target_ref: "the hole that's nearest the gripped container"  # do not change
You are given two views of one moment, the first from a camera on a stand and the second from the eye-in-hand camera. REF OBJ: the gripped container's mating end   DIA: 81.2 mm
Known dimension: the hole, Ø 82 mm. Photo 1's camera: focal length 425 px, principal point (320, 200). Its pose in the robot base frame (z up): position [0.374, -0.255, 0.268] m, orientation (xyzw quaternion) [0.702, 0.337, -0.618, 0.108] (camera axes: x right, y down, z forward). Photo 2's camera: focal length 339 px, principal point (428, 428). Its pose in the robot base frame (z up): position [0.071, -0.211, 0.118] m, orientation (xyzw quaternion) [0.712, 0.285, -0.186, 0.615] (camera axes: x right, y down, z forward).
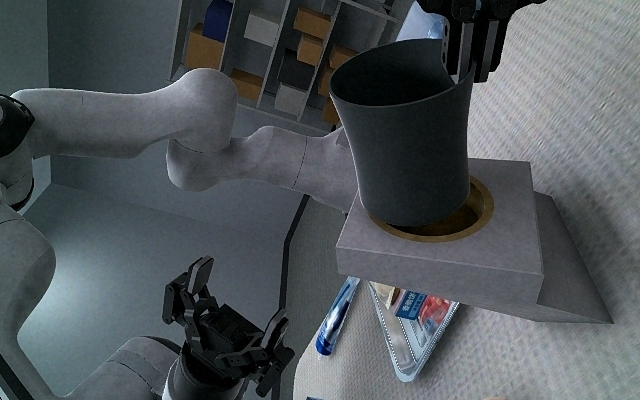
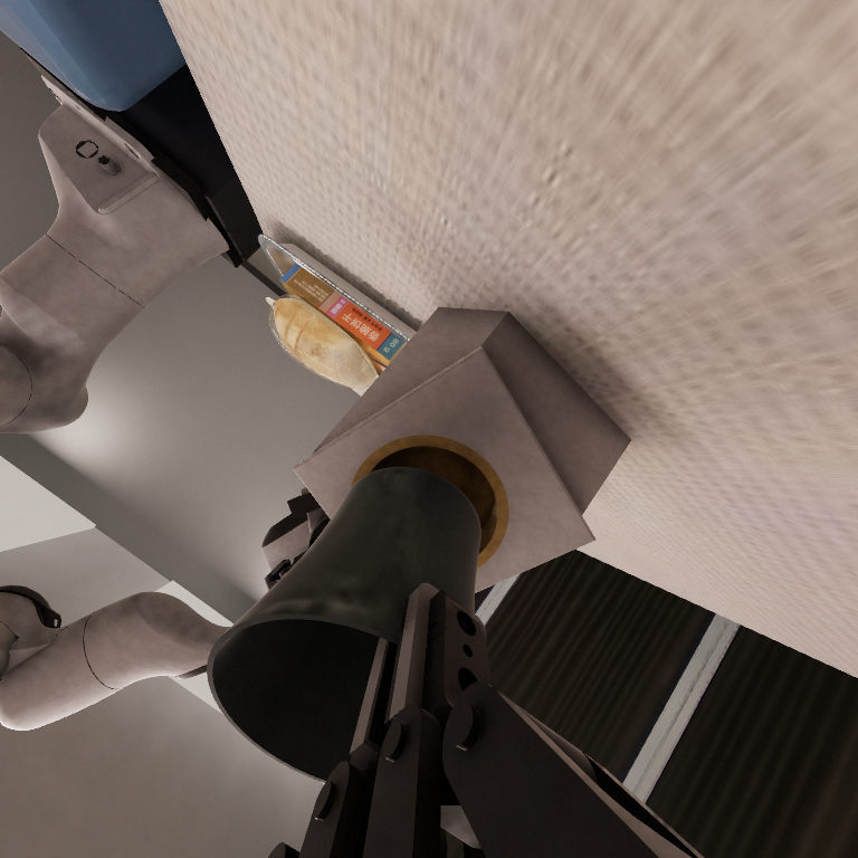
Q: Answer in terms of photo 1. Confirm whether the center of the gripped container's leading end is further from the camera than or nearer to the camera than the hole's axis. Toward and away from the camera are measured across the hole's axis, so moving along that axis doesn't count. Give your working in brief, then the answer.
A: Photo 1: leading end at (413, 189), hole at (427, 199)
Photo 2: leading end at (409, 527), hole at (426, 512)
Let g be the gap along the axis, d the offset away from photo 1's camera, and s the offset to the right in photo 1
s ≈ -10.5 mm
In photo 1 it looks 6.9 mm out along the axis: 0.79 g + 0.61 d + 0.01 s = 6.9
In photo 2 it looks 10.5 mm out along the axis: 0.5 g - 0.55 d - 0.67 s = 10.5
Solving: g = 8.1 mm, d = 1.0 mm
Answer: further

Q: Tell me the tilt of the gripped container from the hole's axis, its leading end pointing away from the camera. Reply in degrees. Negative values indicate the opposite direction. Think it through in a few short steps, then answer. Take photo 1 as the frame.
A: If it were straight, the gripped container would be seen about 53° from end-on
It's seen about 50° from end-on
Its back end leans 53 - 50 = 3° nearer to the camera, so its leading end points further from the camera
Answer: 3

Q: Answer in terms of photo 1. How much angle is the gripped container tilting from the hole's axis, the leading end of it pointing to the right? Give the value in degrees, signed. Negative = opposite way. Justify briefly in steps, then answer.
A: Leading end at (413, 189)
50 mm back along its center line: (406, 134)
If it were straight, that would be at (414, 131)
The difference has a component of 8.4 px to the left
At about 1.49 px/mm, that's 8.4 / 1.49 = 5.6 mm
Its back end leans asin(5.6 / 50) = 6° that way, so its leading end points to the right
Answer: 6
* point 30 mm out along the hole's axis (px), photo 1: (429, 166)
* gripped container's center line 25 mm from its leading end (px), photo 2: (399, 559)
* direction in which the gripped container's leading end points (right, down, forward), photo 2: [0.16, -0.38, 0.91]
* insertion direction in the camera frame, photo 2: [0.11, -0.27, 0.96]
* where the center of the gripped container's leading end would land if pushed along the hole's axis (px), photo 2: (412, 519)
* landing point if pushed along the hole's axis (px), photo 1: (413, 198)

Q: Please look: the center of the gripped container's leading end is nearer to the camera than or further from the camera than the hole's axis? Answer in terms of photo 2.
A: further
